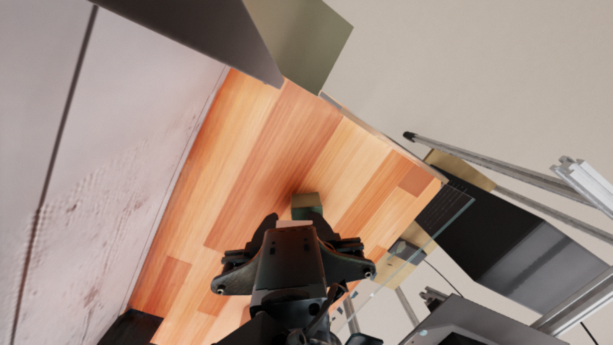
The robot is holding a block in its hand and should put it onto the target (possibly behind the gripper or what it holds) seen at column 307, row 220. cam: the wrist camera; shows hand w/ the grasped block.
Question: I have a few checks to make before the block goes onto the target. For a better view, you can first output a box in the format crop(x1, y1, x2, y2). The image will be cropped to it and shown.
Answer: crop(240, 170, 350, 280)
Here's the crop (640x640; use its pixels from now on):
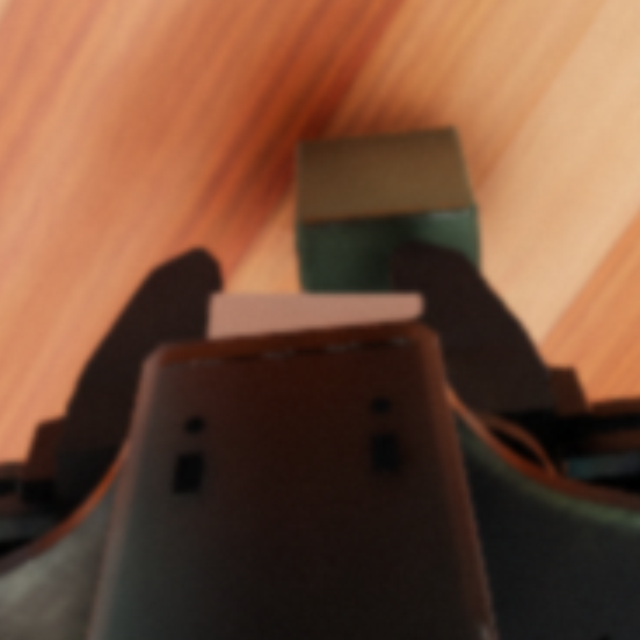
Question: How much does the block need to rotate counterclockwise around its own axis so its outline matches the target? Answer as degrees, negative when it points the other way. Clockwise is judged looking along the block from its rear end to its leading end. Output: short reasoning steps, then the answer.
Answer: Across its leading end, its midline runs from x=210, y=374 to x=414, y=374
Matched to the target, that would run from x=211, y=385 to x=414, y=363
So it's rolled about 8° clockwise
So: 8
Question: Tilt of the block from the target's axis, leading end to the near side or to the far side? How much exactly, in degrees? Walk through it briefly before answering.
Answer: If it were straight, the block would be seen about 38° from end-on
It's seen about 39° from end-on
Its rear end leans 39 - 38 = 1° to the far side, so its leading end points to the near side
So: Near side, 1°
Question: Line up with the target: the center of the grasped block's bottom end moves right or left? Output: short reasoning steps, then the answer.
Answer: Leading end at x=313, y=374, target at x=392, y=293
Gap along the axis ≈ 19.6 mm
Pushed straight on, it lands at x=312, y=296
Its miss has a component of 80.4 px left
Scale that way ≈ 6.14 px/mm
Offset = 80.4 / 6.14 = 13.1 mm
So: Right
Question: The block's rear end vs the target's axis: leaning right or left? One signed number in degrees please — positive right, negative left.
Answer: 1
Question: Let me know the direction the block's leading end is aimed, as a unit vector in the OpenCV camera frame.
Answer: [-0.07, -0.37, 0.93]
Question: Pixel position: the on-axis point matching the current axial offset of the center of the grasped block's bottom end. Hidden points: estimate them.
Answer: x=402, y=370
